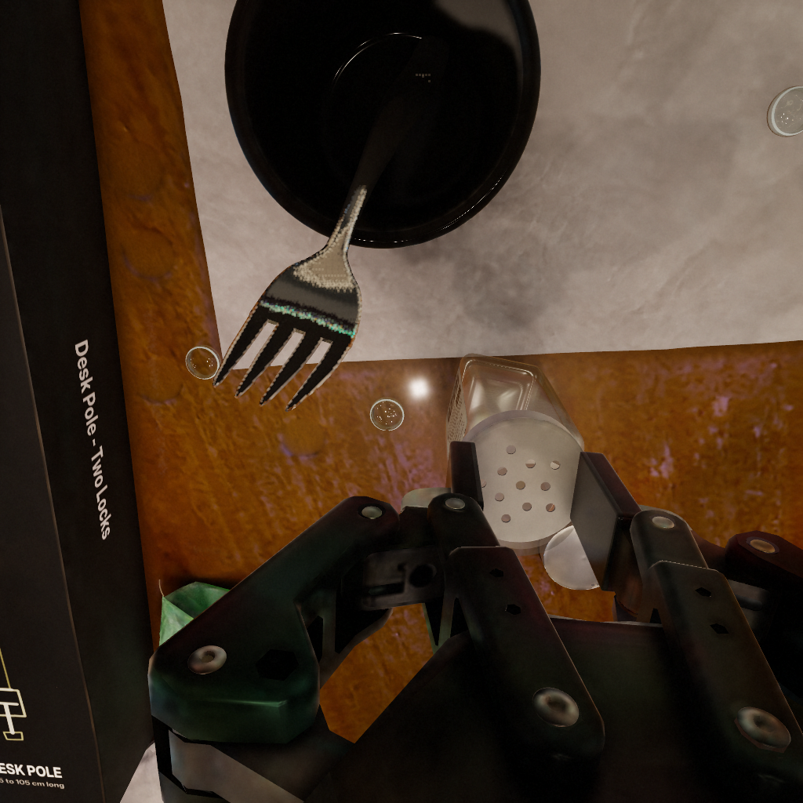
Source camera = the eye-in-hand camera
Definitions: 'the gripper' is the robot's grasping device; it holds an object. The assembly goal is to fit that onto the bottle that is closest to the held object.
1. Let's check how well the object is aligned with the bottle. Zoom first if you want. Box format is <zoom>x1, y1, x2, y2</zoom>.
<zoom>380, 330, 670, 620</zoom>
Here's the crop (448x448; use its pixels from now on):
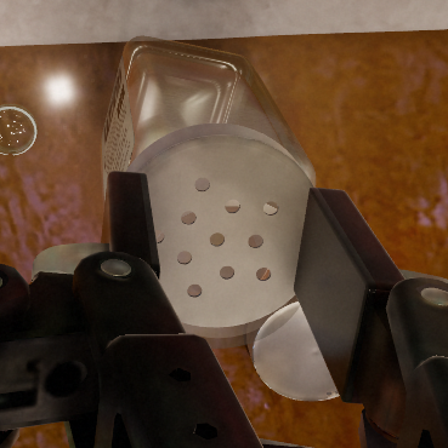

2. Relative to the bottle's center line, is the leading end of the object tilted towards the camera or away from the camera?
Away

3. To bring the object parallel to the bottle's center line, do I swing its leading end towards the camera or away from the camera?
Towards

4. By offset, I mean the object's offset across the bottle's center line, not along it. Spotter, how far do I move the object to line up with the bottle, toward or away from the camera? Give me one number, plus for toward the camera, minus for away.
-15.1 mm

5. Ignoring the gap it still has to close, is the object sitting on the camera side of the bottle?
Yes
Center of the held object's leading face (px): x=211, y=218
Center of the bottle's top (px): x=221, y=274
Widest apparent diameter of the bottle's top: 181 px
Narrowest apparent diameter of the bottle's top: 154 px
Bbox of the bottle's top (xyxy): [131, 194, 311, 348]
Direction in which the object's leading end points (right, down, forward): [0.05, -0.27, 0.96]
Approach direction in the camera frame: [0.05, -0.35, 0.93]
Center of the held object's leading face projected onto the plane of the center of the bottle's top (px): x=209, y=211
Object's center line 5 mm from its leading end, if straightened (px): x=215, y=230
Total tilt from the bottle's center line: 5°
